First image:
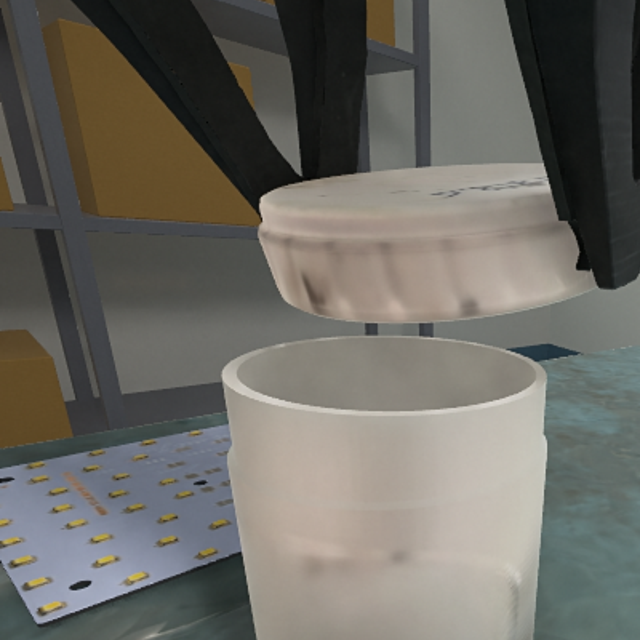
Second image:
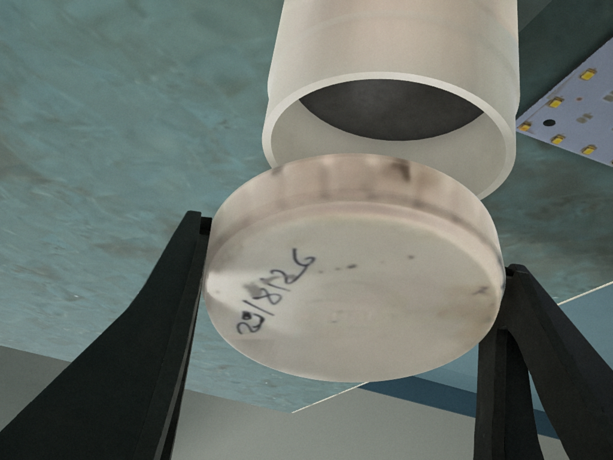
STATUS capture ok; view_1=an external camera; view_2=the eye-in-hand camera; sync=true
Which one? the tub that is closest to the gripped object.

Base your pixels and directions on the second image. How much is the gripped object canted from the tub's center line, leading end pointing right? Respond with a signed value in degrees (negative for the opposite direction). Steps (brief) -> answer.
Leading end at (350, 254)
10 mm back along its center line: (350, 292)
If it were straight, that would be at (346, 296)
The difference has a component of 4.4 px right
At about 4.75 px/mm, that's 4.4 / 4.75 = 0.9 mm
Its rear end leans asin(0.9 / 10) = 5° that way, so its leading end points left
Answer: -5

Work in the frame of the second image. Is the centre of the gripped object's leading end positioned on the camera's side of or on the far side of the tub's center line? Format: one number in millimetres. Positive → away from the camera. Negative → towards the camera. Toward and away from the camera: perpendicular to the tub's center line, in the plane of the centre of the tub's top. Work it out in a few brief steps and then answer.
The second image: leading end at (350, 254), tub at (385, 156)
The first image: leading end at (463, 268), tub at (400, 366)
Let g be the gap along the axis, d the offset away from the second image's camera, and s the offset to the right in the second image
s ≈ -5.4 mm
In the second image it looks 21.9 mm out along the axis: 0.82 g + 0.57 d + 0.01 s = 21.9
In the first image it looks 12.0 mm across the axis (right is positive): 0.54 d - 0.84 s = 12.0
Solving: g = 17.2 mm, d = 13.8 mm
Answer: 13.8

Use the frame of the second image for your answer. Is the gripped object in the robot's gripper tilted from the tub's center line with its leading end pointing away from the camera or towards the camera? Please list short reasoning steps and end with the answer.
If it were straight, the gripped object would be seen about 64° from end-on
It's seen about 52° from end-on
Its rear end leans 64 - 52 = 12° towards the camera, so its leading end points away from the camera
Answer: Away
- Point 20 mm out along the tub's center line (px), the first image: (396, 251)
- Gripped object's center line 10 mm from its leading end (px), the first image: (453, 213)
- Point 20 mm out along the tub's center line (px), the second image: (378, 239)
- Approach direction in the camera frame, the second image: [0.13, -0.88, 0.47]
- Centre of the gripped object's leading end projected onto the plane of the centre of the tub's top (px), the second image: (357, 188)
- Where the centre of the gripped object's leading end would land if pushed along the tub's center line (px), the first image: (462, 356)

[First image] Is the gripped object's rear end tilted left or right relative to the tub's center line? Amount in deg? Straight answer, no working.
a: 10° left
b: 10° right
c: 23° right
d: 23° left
a

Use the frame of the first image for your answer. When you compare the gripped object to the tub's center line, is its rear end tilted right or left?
Left
